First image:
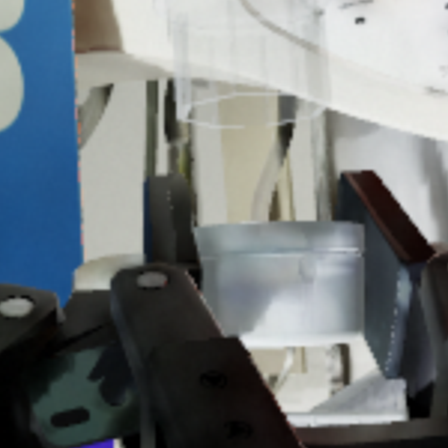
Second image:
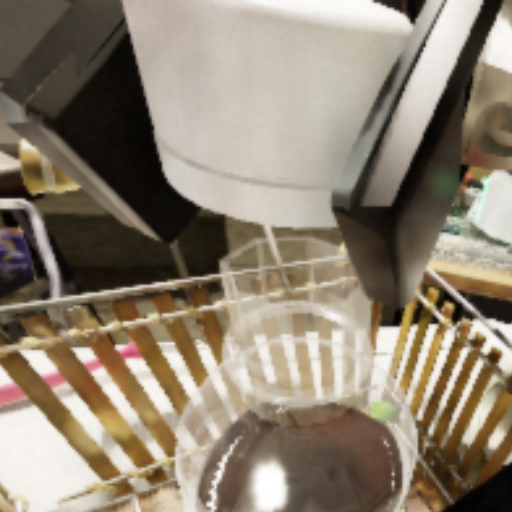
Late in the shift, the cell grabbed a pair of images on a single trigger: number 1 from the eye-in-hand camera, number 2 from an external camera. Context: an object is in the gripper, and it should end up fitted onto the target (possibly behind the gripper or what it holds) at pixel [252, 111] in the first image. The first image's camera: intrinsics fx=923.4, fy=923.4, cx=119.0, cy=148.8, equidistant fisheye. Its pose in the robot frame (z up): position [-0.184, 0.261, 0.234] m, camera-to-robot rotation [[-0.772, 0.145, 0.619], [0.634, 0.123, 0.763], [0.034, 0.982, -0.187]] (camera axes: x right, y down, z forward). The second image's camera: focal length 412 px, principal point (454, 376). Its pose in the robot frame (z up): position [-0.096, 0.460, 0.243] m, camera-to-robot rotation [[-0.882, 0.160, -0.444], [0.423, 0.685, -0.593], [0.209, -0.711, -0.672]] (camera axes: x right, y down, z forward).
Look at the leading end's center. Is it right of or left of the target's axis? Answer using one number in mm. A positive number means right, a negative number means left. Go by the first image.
2.3

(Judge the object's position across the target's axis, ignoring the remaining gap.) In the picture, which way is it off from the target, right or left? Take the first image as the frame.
right

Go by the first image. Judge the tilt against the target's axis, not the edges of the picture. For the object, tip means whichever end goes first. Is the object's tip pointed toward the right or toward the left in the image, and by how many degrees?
Toward the right, 1.6°

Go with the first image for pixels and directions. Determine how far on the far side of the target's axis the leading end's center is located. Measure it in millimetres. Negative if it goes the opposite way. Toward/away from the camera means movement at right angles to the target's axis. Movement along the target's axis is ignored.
6.5

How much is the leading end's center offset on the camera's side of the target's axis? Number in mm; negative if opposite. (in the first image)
-6.5

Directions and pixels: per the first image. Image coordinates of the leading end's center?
(273, 228)

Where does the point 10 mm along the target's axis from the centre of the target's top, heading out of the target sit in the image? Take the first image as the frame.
(256, 170)

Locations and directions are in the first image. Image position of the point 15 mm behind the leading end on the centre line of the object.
(275, 316)

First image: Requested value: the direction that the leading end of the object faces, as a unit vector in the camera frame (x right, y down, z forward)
[-0.01, -0.99, 0.17]

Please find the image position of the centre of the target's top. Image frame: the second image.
(299, 269)

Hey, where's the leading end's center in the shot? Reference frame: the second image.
(292, 175)

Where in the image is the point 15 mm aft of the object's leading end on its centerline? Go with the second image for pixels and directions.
(281, 39)

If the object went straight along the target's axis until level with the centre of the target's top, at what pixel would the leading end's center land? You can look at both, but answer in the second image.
(299, 291)

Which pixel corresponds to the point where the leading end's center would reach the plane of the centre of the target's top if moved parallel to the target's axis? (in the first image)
(266, 118)

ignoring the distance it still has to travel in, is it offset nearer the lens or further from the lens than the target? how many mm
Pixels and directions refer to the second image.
nearer the lens, 6.9 mm

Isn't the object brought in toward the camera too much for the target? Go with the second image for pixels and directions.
Yes
